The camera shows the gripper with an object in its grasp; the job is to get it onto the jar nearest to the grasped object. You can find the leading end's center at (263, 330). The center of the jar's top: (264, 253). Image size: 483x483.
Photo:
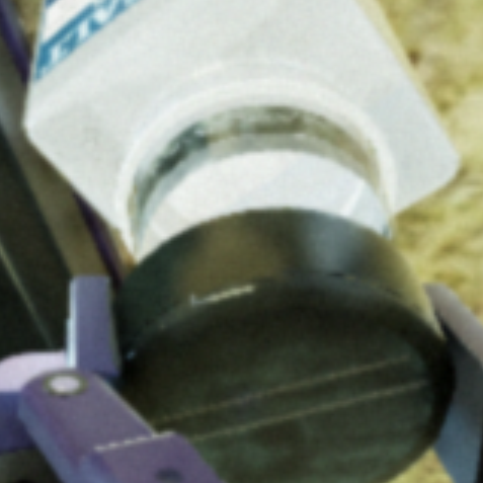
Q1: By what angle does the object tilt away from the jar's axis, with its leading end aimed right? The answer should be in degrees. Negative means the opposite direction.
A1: -1
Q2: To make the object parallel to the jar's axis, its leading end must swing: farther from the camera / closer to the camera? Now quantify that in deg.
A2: 1° farther
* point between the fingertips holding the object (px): (252, 321)
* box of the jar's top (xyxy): [134, 144, 398, 345]
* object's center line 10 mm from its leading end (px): (271, 372)
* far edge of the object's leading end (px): (282, 430)
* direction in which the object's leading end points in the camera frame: [0.02, -0.61, 0.80]
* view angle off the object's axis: 45°
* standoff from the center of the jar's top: 17.8 mm
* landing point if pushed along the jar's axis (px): (251, 265)
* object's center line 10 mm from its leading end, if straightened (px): (270, 372)
